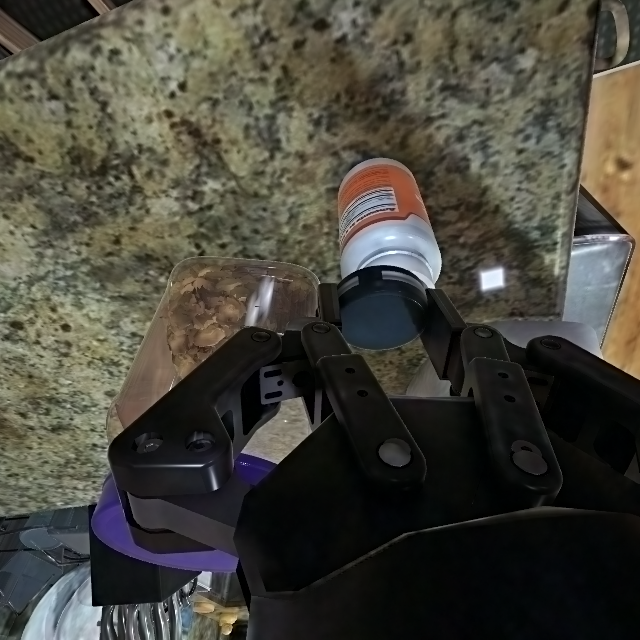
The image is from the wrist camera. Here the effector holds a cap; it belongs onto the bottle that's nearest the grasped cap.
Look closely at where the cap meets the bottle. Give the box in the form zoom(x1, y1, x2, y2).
zoom(250, 180, 460, 390)
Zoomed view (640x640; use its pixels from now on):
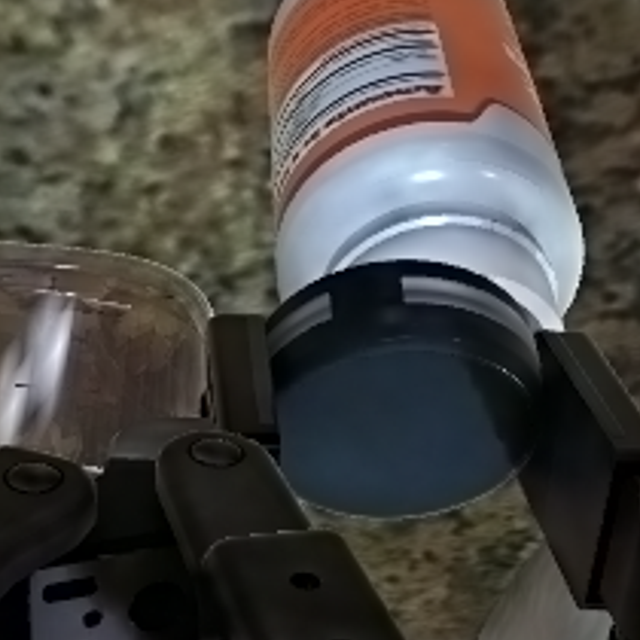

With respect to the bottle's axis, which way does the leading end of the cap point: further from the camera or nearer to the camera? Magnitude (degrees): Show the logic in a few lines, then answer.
If it were straight, the cap would be seen about 41° from end-on
It's seen about 48° from end-on
Its tail end leans 48 - 41 = 7° further from the camera, so its leading end points nearer to the camera
Answer: nearer, 7°

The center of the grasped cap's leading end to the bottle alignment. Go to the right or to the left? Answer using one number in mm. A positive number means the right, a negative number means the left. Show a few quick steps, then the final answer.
Leading end at [390, 360], bottle at [445, 368]
Gap along the axis ≈ 11.9 mm
Pushed straight on, it lands at [383, 307]
Its miss has a component of 52.4 px to the left
Scale that way ≈ 6.83 px/mm
Offset = 52.4 / 6.83 = 7.7 mm
Answer: 7.7

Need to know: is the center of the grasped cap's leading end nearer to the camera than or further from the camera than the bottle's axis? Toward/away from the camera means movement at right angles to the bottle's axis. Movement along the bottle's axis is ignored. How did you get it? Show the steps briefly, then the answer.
Leading end at [390, 360], bottle at [445, 368]
Gap along the axis ≈ 11.9 mm
Pushed straight on, it lands at [383, 307]
Its miss has a component of 70.6 px nearer to the camera
Scale that way ≈ 5.12 px/mm
Offset = 70.6 / 5.12 = 13.8 mm
Answer: nearer
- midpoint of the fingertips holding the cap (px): [389, 382]
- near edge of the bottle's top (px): [432, 273]
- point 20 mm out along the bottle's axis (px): [462, 462]
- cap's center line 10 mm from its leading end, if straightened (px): [396, 410]
